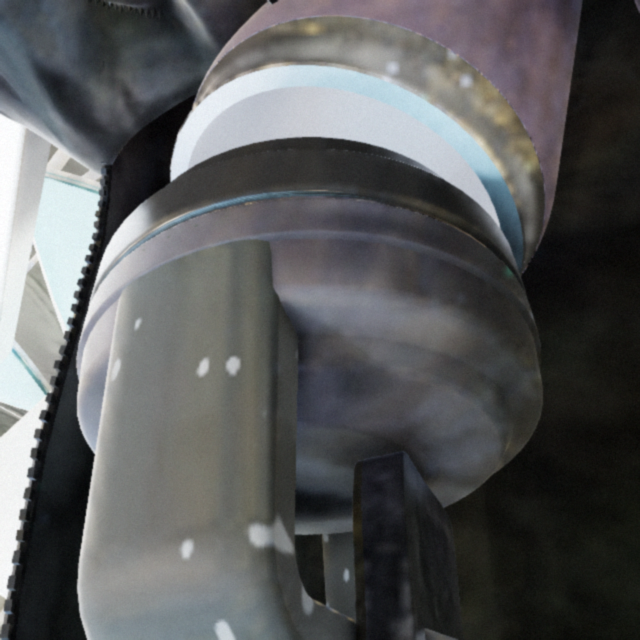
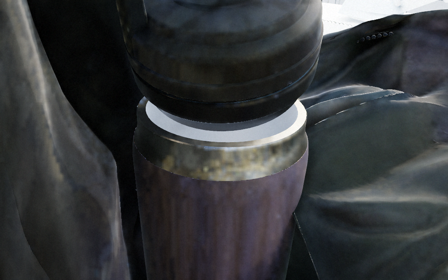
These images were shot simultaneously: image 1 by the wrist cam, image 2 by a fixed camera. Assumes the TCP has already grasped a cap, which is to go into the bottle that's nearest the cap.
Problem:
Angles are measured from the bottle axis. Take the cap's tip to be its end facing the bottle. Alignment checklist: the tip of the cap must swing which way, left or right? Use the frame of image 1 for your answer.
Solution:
right
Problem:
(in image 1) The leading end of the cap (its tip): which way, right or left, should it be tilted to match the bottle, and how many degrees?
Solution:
Right, 20.2°
